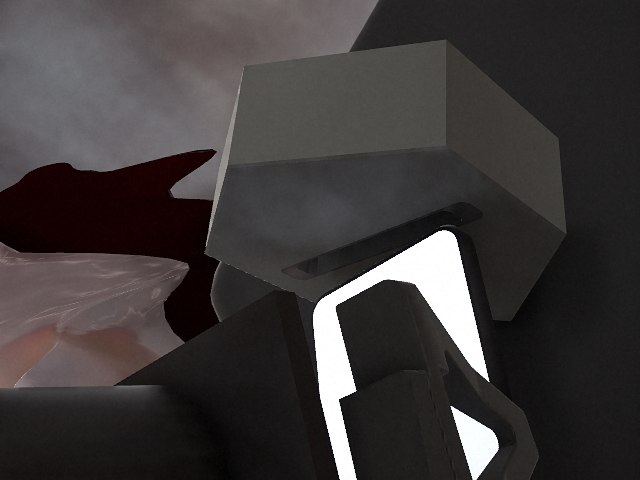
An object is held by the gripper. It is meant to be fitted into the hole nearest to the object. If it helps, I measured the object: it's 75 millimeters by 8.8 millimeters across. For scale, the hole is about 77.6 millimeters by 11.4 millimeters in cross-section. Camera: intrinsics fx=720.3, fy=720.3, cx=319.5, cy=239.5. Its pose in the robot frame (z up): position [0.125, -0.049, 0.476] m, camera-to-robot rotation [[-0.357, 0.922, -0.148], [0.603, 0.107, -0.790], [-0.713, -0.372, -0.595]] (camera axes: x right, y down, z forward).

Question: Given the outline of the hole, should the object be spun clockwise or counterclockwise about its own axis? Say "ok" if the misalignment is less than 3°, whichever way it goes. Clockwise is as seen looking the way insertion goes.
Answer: ok
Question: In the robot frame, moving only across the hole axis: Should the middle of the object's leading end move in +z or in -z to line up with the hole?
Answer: +z
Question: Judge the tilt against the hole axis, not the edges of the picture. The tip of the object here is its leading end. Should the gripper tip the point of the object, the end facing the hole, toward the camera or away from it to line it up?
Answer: Toward the camera
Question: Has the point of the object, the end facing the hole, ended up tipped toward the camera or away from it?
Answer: Away from it
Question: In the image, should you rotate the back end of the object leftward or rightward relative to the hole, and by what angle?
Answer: Leftward, 10°
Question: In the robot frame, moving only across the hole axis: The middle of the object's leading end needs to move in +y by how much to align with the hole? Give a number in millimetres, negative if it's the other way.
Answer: -3.9
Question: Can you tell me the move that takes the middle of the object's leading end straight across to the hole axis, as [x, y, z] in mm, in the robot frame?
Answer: [1.7, -3.9, 1.8]
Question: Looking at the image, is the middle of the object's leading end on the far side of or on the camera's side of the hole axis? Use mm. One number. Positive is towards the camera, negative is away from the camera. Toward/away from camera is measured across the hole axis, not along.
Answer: 1.6
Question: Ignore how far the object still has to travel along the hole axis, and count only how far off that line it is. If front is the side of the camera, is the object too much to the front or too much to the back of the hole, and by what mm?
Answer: Too much to the front, 1.6 mm.
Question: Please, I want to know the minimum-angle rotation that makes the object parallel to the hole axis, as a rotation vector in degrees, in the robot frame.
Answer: [1, -3, -11]
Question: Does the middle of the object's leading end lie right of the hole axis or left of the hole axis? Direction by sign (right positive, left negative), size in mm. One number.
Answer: 4.3
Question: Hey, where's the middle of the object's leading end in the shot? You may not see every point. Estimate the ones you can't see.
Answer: (383, 263)
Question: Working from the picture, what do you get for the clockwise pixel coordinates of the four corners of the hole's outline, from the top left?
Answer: (293, 266), (446, 209), (465, 221), (313, 276)
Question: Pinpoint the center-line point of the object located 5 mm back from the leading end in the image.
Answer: (385, 275)
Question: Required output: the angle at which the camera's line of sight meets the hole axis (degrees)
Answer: 63
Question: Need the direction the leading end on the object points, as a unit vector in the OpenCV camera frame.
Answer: [-0.09, -0.83, 0.55]
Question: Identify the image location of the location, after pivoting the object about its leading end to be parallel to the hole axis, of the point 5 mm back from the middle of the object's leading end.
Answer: (382, 275)
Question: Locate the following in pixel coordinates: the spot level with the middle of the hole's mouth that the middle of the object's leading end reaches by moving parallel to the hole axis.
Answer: (384, 244)
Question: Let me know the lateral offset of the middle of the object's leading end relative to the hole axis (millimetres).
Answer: 4.6
